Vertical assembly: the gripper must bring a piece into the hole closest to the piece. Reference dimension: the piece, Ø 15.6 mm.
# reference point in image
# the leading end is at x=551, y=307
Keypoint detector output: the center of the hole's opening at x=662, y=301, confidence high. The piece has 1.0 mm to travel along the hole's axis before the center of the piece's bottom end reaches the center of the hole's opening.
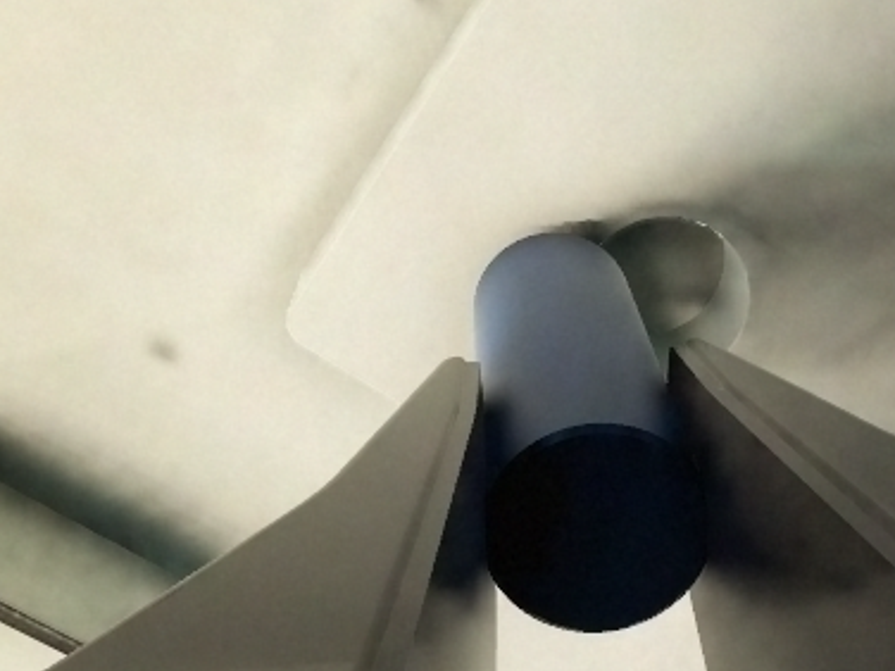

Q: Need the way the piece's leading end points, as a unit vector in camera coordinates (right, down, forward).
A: [-0.04, -0.36, 0.93]
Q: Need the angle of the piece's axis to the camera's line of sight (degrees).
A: 18
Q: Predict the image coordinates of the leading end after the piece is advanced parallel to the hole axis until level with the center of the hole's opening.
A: x=551, y=304
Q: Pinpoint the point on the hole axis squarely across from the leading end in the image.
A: x=663, y=304
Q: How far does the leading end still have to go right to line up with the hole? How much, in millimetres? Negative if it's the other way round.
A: 10.7
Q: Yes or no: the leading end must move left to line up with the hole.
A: no
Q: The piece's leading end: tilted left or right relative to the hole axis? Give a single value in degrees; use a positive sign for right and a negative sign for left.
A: -1
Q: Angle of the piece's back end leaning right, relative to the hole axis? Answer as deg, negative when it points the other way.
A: 1
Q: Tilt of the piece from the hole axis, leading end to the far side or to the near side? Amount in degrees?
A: 1° to the far side
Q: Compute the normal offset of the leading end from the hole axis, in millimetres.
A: 11.1
